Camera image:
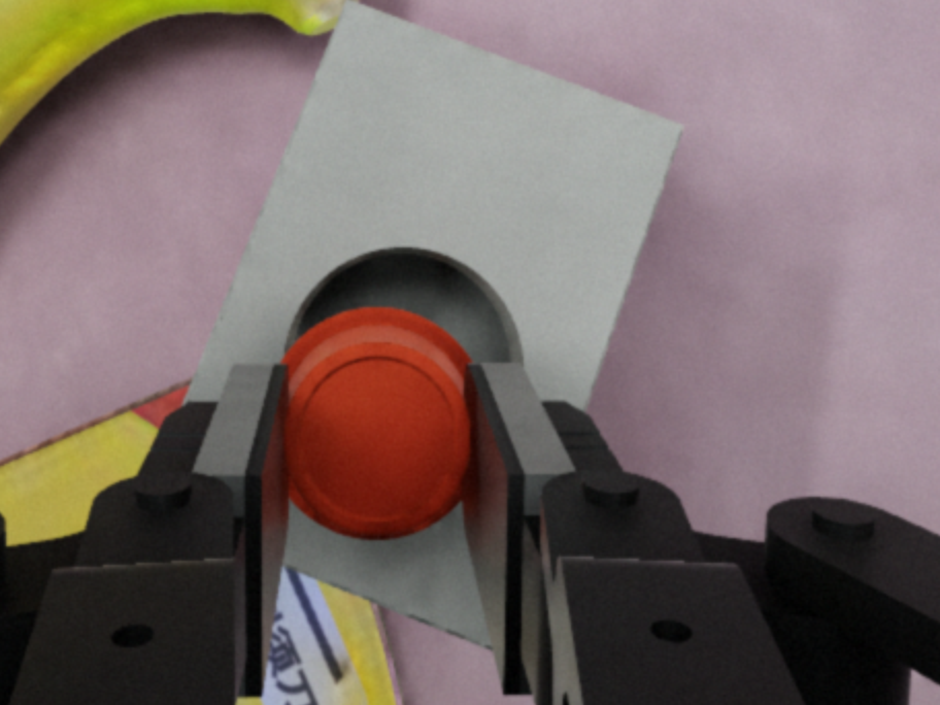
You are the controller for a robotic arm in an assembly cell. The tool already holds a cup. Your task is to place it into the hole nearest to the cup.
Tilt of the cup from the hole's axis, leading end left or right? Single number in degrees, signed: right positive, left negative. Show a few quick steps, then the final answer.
Leading end at (376, 420)
20 mm back along its center line: (377, 431)
If it were straight, that would be at (375, 436)
The difference has a component of 1.2 px right
At about 8.26 px/mm, that's 1.2 / 8.26 = 0.1 mm
Its tail end leans asin(0.1 / 20) = 0° that way
So: 0
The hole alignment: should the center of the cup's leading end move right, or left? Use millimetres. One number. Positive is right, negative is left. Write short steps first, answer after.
Leading end at (376, 420), hole at (403, 368)
Gap along the axis ≈ 3.4 mm
Pushed straight in, it lands at (376, 418)
Its miss has a component of 26.8 px left
Scale that way ≈ 7.03 px/mm
Offset = 26.8 / 7.03 = 3.8 mm
So: 3.8
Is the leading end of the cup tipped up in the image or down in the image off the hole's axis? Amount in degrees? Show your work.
Leading end at (376, 420)
20 mm back along its center line: (377, 431)
If it were straight, that would be at (375, 436)
The difference has a component of 4.5 px up in the image
At about 8.51 px/mm, that's 4.5 / 8.51 = 0.5 mm
Its tail end leans asin(0.5 / 20) = 1° that way, so its leading end points down in the image
So: 1° down
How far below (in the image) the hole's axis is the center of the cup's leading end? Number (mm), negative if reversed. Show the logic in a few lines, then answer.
Leading end at (376, 420), hole at (403, 368)
Gap along the axis ≈ 3.4 mm
Pushed straight in, it lands at (376, 418)
Its miss has a component of 49.9 px down in the image
Scale that way ≈ 7.21 px/mm
Offset = 49.9 / 7.21 = 6.9 mm
So: 6.9
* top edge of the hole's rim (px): (403, 247)
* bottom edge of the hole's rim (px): (403, 494)
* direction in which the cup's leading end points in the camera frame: [-0.02, 0.19, 0.98]
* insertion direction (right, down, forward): [-0.01, 0.16, 0.99]
